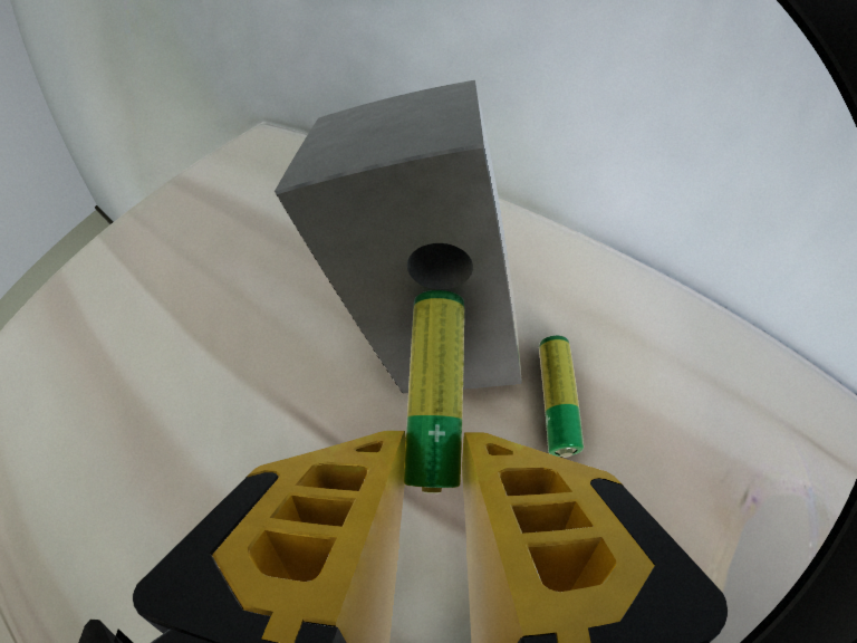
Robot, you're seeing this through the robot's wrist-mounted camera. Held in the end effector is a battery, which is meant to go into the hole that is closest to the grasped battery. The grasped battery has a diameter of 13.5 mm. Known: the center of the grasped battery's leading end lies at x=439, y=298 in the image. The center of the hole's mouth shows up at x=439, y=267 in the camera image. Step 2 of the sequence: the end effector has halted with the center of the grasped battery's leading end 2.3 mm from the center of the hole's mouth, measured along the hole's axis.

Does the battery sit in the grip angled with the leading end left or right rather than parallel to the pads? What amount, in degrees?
right, 2°
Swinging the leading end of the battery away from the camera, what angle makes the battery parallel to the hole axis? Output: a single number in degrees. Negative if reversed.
16
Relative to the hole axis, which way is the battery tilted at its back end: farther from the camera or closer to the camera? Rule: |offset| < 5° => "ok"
farther
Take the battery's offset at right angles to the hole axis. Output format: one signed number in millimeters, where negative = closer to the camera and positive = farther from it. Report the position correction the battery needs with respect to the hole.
-9.4
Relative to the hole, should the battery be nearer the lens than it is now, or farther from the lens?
Nearer
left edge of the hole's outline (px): x=406, y=266
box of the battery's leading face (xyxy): [414, 287, 464, 307]
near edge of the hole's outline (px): x=440, y=243
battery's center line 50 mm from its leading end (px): x=431, y=490
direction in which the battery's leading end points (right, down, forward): [0.04, -0.93, 0.36]
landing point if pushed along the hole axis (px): x=439, y=291
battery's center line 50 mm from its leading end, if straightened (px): x=430, y=484
